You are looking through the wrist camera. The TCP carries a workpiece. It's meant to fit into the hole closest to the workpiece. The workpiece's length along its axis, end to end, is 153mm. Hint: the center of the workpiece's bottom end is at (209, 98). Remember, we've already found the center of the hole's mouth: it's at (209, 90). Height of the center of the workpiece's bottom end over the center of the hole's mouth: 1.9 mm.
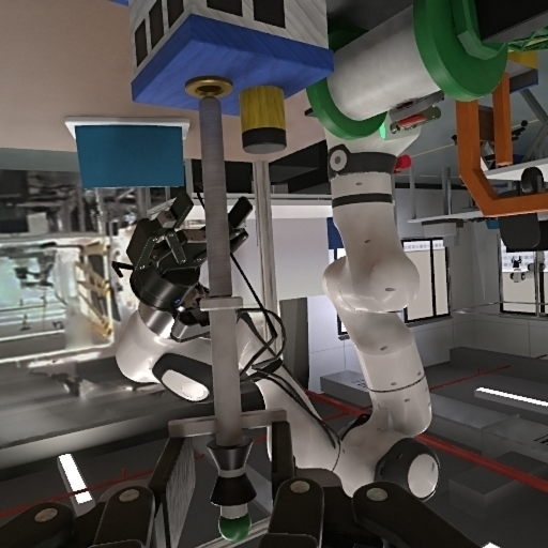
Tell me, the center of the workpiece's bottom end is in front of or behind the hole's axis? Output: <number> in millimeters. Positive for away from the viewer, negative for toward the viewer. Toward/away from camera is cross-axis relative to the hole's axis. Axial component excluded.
2.4
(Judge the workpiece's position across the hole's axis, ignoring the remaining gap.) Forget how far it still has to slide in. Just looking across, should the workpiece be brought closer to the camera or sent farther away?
closer
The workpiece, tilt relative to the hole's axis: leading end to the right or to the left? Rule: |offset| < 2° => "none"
none
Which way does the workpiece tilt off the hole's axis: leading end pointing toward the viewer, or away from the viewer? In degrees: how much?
7° away
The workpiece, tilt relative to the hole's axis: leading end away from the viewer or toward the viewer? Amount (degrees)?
7° away
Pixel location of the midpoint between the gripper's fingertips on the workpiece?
(233, 450)
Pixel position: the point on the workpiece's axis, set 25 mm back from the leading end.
(213, 166)
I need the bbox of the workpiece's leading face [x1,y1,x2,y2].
[198, 93, 219, 103]
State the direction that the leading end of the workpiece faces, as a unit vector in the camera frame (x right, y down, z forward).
[-0.07, -0.99, 0.08]
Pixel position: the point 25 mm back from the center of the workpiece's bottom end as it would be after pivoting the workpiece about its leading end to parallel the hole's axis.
(214, 168)
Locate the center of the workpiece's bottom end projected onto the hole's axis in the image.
(209, 96)
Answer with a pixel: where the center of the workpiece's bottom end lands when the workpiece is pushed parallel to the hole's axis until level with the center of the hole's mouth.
(208, 93)
